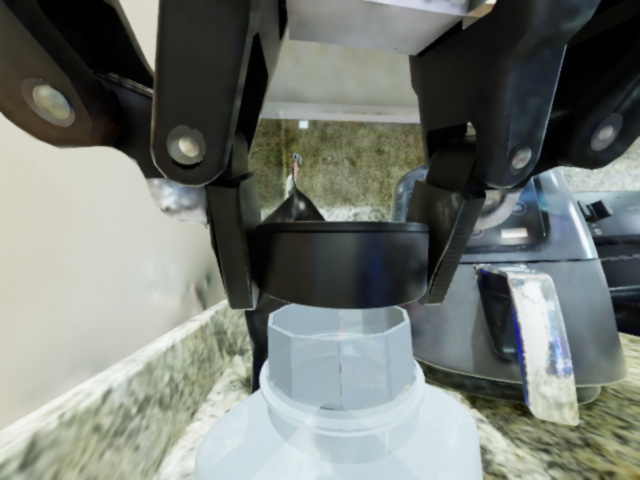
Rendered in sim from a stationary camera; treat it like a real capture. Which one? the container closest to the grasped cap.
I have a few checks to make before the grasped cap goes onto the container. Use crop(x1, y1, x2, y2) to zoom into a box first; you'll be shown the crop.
crop(190, 160, 470, 440)
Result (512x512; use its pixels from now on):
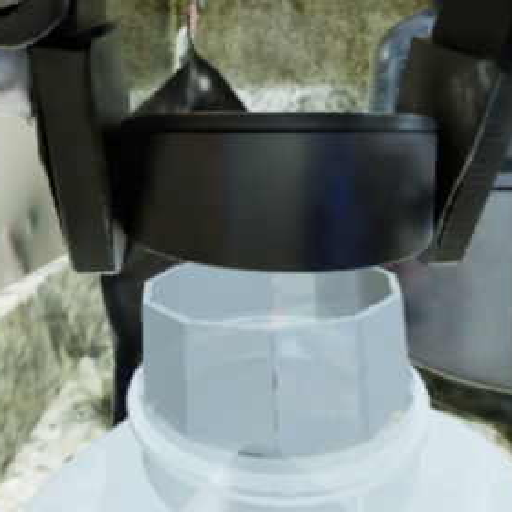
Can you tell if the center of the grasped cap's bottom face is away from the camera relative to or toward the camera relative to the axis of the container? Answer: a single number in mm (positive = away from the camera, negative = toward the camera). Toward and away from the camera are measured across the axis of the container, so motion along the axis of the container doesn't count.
-3.7
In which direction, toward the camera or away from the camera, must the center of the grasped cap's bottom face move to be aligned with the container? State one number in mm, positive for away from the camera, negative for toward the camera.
3.7
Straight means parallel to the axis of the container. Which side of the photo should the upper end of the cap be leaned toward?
The left.
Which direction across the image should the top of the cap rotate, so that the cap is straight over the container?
Left
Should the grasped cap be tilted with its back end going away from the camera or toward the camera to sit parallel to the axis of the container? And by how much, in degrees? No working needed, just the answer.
Away, 6°
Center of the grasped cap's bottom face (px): (269, 219)
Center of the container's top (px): (267, 277)
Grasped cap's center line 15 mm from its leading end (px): (270, 141)
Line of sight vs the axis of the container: 75°
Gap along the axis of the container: 11.9 mm
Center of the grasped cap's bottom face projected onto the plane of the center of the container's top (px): (273, 283)
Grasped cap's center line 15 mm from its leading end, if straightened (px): (266, 142)
